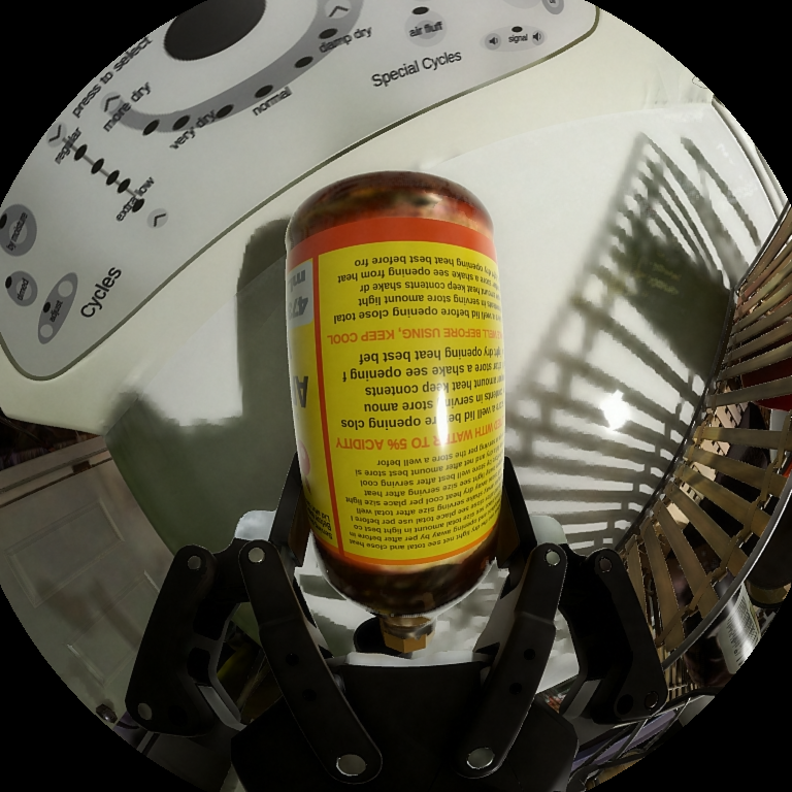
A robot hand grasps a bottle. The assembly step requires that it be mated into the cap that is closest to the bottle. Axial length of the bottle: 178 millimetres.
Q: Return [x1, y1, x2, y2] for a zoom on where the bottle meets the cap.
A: [310, 460, 550, 700]
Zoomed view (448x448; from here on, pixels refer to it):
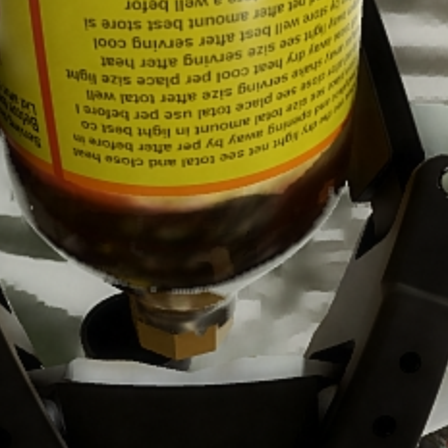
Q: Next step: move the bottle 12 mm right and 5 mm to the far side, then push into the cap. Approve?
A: No. That move goes the wrong way. Move the bottle 12 mm left and 5 mm to the far side. Then slide it straight in.
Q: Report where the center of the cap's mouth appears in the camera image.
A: (135, 328)
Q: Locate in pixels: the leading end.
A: (182, 323)
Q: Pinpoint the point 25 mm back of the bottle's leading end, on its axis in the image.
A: (178, 262)
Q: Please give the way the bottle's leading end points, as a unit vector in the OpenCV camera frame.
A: [0.05, 0.99, 0.13]
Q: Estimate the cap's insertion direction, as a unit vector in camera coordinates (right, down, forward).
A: [0.07, 0.99, 0.14]
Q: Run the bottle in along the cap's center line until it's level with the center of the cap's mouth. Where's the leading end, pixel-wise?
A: (183, 337)
